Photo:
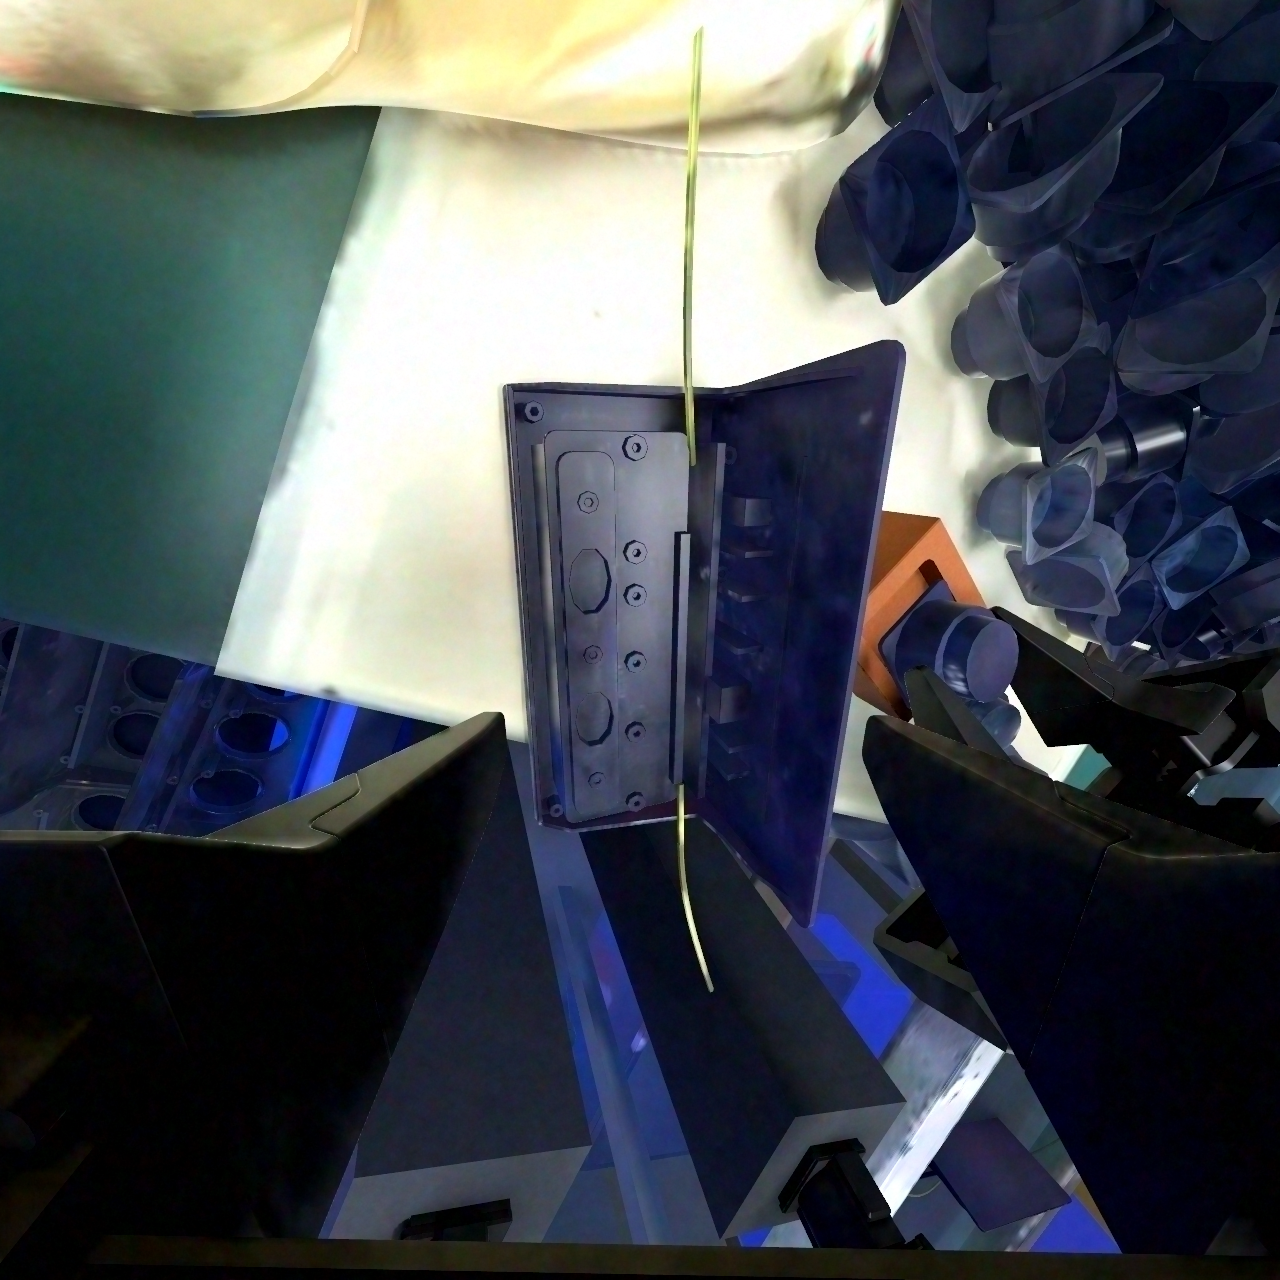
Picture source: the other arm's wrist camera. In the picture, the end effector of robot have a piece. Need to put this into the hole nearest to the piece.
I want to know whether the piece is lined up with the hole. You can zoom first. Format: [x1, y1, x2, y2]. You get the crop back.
[780, 530, 1060, 810]
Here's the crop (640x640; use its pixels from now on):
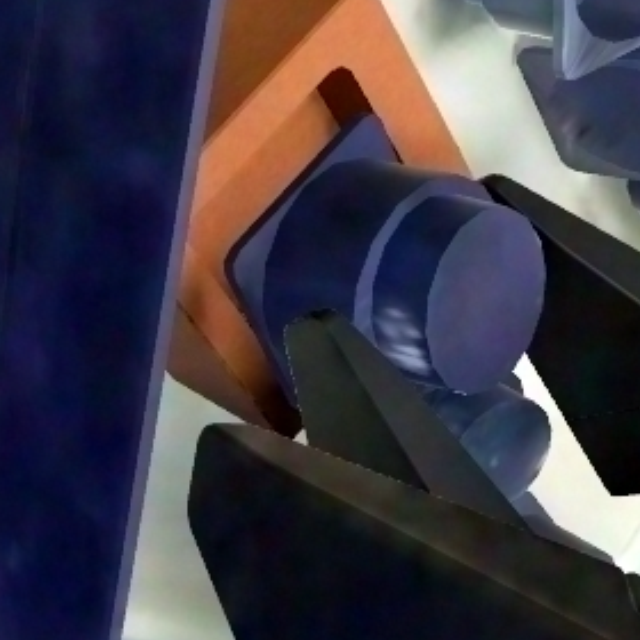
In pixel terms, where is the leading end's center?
[329, 264]
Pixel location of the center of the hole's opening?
[309, 218]
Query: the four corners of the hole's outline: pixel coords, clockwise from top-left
[343, 57], [428, 205], [278, 365], [179, 231]
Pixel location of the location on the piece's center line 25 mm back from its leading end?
[463, 296]
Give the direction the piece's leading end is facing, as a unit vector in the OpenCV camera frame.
[-0.42, -0.21, 0.88]
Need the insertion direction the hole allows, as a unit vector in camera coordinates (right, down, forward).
[-0.33, -0.32, 0.89]
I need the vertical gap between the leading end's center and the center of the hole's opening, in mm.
6 mm
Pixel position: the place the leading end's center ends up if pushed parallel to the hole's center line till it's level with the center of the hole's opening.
[304, 254]
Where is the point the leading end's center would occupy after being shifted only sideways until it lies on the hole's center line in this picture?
[335, 227]
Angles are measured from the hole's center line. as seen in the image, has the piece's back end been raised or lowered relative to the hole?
it's been raised.
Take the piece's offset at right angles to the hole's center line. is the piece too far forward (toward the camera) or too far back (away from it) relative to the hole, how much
too far back, 3 mm
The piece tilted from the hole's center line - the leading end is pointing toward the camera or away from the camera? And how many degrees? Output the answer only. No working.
Toward, 3 deg
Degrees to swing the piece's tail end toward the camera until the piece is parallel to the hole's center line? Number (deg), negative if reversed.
3
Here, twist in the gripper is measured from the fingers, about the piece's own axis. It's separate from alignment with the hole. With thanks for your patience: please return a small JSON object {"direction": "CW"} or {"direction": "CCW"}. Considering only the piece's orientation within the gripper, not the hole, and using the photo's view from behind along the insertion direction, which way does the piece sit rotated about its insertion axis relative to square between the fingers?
{"direction": "CCW"}
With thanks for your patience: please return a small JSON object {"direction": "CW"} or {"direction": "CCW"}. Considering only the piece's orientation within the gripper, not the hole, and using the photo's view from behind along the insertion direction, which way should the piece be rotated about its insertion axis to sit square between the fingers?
{"direction": "CW"}
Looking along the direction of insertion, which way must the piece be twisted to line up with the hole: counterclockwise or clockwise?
counterclockwise
